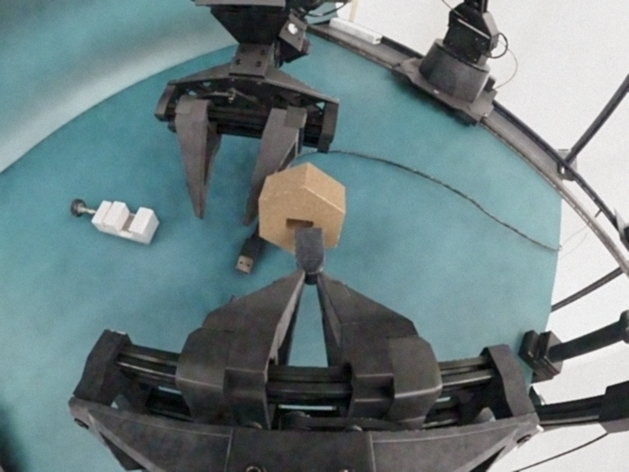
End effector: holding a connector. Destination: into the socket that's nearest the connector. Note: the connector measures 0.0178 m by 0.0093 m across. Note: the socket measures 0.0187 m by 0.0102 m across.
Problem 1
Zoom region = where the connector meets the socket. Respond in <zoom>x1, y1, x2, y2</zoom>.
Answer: <zoom>250, 170, 380, 300</zoom>
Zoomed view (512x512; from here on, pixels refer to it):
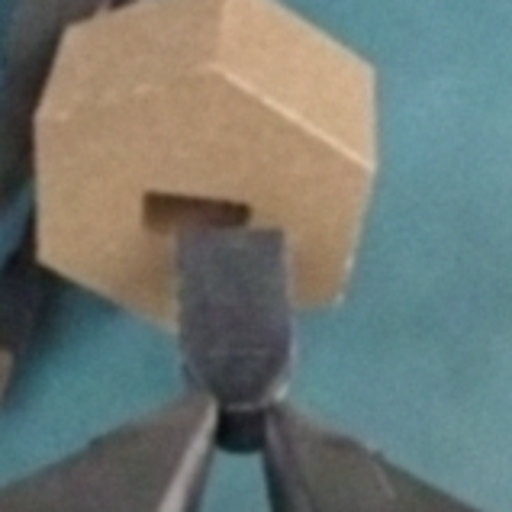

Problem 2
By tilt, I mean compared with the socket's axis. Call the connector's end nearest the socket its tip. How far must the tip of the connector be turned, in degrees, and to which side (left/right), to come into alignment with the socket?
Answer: 9 degrees, right

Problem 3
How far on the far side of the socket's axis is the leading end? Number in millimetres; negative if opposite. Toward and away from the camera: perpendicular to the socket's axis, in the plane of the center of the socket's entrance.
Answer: -6

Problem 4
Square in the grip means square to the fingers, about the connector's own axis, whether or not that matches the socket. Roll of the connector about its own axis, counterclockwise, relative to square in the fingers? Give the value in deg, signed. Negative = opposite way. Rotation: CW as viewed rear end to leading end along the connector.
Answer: -3

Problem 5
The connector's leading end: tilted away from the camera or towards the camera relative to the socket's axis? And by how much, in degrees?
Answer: Towards, 12 degrees

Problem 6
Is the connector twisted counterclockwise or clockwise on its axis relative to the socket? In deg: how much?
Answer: Counterclockwise, 2 degrees

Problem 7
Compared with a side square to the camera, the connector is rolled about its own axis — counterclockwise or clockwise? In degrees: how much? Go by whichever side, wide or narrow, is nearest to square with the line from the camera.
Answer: Clockwise, 5 degrees

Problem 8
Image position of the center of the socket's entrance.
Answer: [195, 218]

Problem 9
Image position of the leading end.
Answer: [229, 242]

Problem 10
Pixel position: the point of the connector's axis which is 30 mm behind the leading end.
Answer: [239, 416]

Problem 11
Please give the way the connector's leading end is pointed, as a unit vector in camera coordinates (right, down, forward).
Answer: [-0.06, -0.85, 0.53]

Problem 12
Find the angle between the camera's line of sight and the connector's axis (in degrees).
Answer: 57 degrees

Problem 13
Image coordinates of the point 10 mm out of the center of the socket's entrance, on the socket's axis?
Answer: [189, 260]

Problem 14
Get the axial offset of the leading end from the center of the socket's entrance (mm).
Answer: 11 mm

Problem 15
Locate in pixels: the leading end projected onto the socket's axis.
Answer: [189, 263]

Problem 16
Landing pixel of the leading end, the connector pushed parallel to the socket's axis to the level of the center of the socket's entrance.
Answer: [234, 197]
